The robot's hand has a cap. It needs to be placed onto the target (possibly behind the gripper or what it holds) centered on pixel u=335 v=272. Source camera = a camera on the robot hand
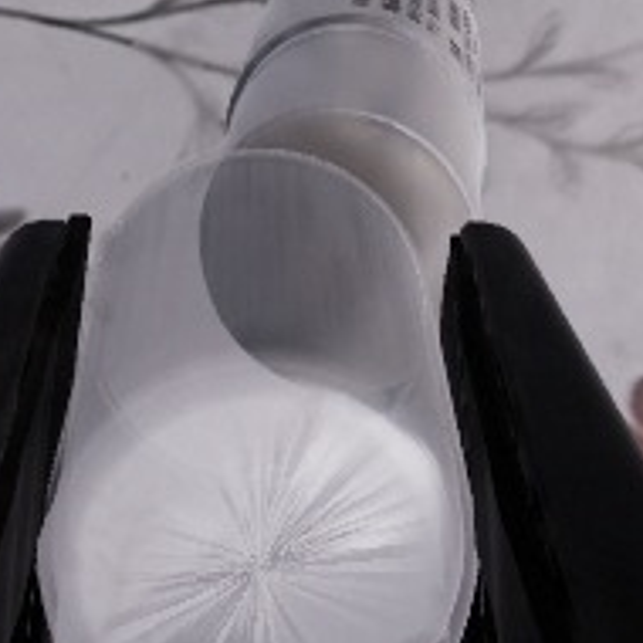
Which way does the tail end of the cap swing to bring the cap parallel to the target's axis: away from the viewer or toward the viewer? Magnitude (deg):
away, 2 degrees
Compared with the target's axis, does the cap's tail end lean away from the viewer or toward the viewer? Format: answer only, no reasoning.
toward
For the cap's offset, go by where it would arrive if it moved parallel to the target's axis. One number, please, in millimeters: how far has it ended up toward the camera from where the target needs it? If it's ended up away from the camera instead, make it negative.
-1.3 mm
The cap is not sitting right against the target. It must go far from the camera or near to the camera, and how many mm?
Near to the camera, by 1.3 mm.
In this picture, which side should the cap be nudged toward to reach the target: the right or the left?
It should be nudged toward the right.
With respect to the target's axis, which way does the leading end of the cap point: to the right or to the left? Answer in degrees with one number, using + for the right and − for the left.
-8
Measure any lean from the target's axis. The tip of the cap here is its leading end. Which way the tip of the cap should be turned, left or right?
It should be turned to the right.
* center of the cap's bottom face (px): (257, 319)
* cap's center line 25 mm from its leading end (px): (258, 566)
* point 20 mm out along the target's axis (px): (310, 435)
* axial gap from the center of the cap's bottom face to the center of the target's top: 6.7 mm
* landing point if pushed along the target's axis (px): (268, 272)
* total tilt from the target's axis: 8 degrees
